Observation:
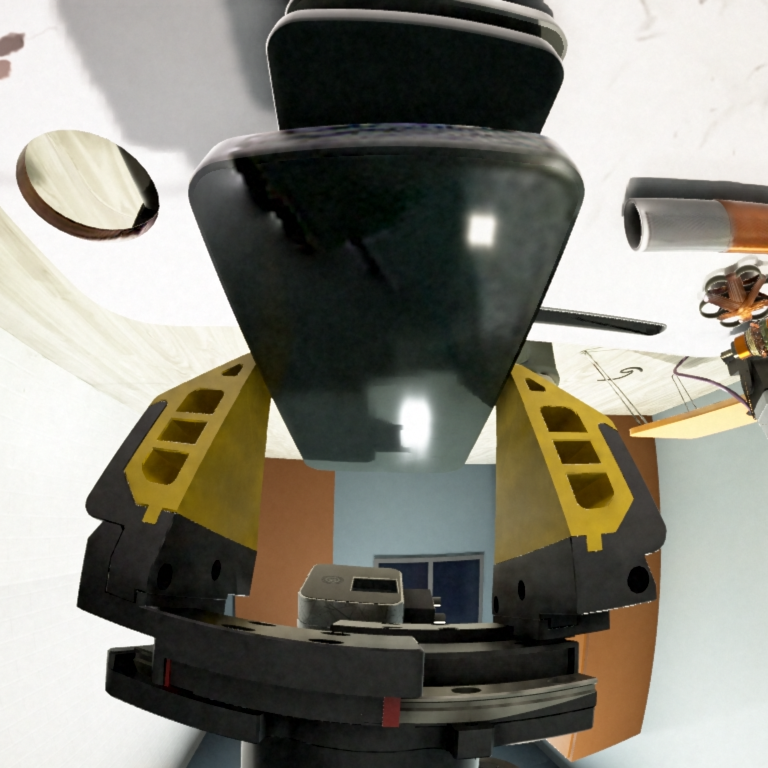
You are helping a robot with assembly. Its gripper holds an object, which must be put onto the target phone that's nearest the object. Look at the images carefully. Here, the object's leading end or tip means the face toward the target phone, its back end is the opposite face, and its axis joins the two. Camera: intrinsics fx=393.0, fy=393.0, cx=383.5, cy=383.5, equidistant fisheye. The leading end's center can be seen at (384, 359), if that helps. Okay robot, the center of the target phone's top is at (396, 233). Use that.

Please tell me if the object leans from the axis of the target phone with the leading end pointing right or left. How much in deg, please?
0.9 degrees right
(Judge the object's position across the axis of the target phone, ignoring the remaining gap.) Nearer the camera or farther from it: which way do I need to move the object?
Nearer the camera.
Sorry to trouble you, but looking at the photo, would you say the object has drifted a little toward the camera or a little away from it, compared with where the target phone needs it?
away
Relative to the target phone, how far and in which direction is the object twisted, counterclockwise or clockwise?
It's twisted 3.8° counterclockwise.
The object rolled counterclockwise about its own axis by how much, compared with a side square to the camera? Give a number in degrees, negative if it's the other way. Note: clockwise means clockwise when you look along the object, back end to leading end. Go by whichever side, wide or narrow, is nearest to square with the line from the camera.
1.2
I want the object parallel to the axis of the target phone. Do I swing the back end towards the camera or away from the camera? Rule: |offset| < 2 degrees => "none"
Away
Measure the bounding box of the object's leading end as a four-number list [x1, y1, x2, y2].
[196, 134, 576, 452]
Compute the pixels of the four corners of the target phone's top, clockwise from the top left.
(260, 26), (577, 58), (449, 330), (315, 325)
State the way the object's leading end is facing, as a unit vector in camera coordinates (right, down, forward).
[0.03, -0.85, 0.52]
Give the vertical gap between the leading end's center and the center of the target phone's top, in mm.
47
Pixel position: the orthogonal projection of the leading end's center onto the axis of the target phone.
(396, 354)
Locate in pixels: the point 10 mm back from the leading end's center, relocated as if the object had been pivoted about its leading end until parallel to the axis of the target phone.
(383, 390)
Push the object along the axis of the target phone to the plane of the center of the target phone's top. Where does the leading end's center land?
(385, 240)
